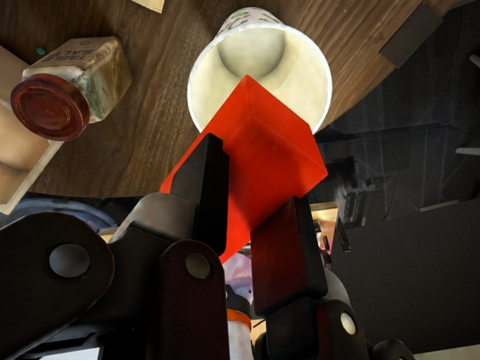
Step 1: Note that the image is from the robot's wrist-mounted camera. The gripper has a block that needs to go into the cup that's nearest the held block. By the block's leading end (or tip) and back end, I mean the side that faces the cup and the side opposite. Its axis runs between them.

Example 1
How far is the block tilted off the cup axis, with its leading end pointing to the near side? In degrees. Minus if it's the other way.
0

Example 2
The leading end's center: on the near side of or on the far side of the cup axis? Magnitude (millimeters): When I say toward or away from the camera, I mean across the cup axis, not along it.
18.0 mm to the near side

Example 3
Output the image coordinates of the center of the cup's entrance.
(259, 101)

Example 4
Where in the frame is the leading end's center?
(230, 156)

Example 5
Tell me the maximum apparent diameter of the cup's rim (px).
138

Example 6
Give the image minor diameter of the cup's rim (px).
128

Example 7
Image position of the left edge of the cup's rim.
(192, 107)

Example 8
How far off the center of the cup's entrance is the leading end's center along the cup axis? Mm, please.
80.5 mm

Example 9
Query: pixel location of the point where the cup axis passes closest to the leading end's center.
(273, 188)

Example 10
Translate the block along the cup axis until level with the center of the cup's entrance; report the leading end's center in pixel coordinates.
(230, 75)
